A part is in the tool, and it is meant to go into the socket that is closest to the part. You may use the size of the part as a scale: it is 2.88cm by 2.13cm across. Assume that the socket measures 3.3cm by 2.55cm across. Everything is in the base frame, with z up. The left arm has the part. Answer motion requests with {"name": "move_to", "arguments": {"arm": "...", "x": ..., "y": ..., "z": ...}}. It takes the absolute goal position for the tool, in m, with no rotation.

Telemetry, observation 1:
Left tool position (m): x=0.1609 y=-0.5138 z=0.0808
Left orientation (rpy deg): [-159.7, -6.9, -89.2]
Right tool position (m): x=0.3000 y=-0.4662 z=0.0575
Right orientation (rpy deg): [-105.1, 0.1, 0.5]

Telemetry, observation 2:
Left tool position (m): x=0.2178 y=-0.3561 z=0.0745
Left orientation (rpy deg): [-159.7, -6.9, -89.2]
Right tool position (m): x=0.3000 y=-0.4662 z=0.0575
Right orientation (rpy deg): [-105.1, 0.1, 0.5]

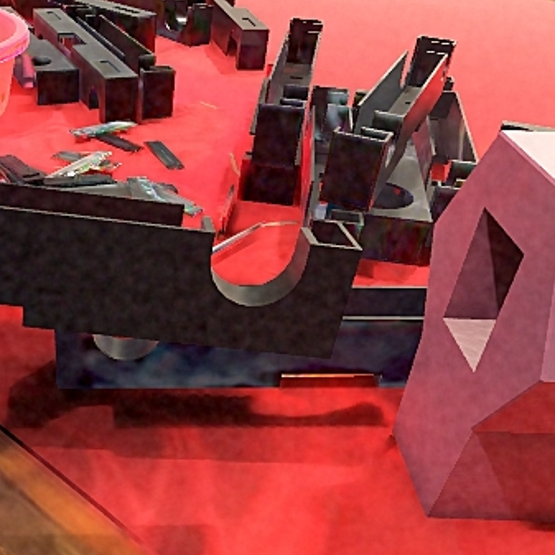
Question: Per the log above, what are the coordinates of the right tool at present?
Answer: x=0.3000 y=-0.4662 z=0.0575
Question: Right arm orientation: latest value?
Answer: [-105.1, 0.1, 0.5]
